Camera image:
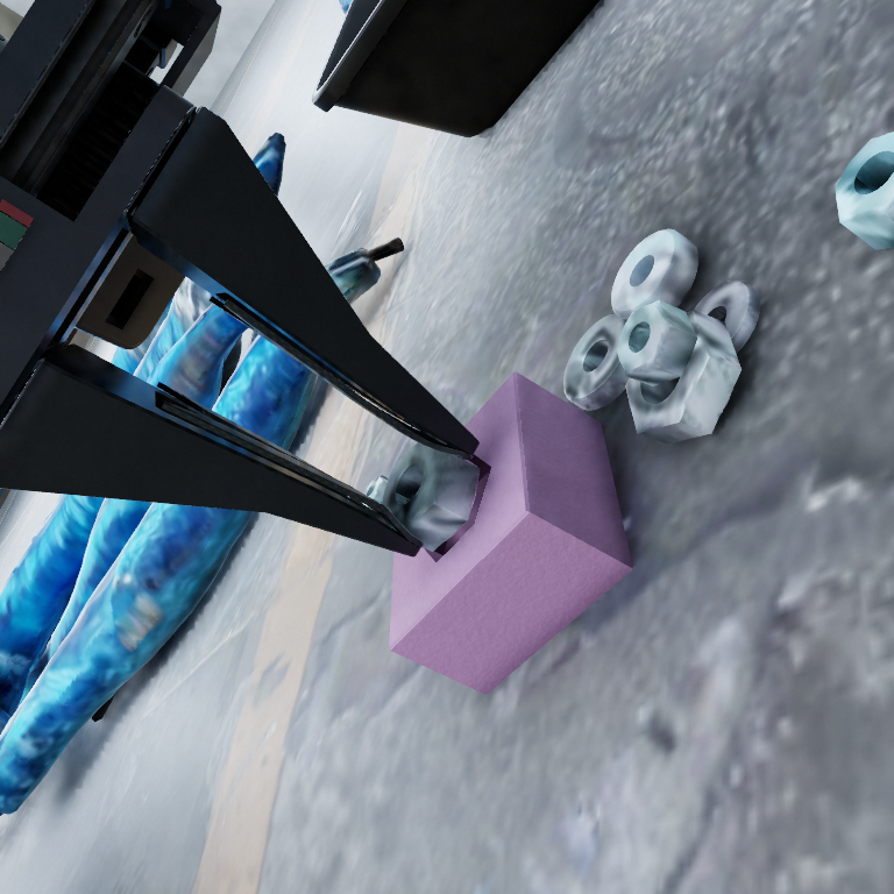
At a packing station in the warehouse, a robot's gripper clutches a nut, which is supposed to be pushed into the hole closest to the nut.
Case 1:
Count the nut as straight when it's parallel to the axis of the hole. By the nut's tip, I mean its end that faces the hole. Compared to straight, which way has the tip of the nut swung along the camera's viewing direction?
Away from the camera
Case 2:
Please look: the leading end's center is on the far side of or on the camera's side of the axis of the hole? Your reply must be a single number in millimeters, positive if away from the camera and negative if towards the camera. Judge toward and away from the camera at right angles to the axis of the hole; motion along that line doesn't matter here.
-0.3
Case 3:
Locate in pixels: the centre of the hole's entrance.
[454, 506]
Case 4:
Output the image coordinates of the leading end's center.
[448, 502]
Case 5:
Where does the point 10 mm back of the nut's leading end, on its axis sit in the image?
[409, 483]
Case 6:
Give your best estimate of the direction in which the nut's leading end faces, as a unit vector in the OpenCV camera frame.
[0.77, 0.41, 0.49]
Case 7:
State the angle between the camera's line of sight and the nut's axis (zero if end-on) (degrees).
59
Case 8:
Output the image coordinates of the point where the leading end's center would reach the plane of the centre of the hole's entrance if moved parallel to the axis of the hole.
[454, 506]
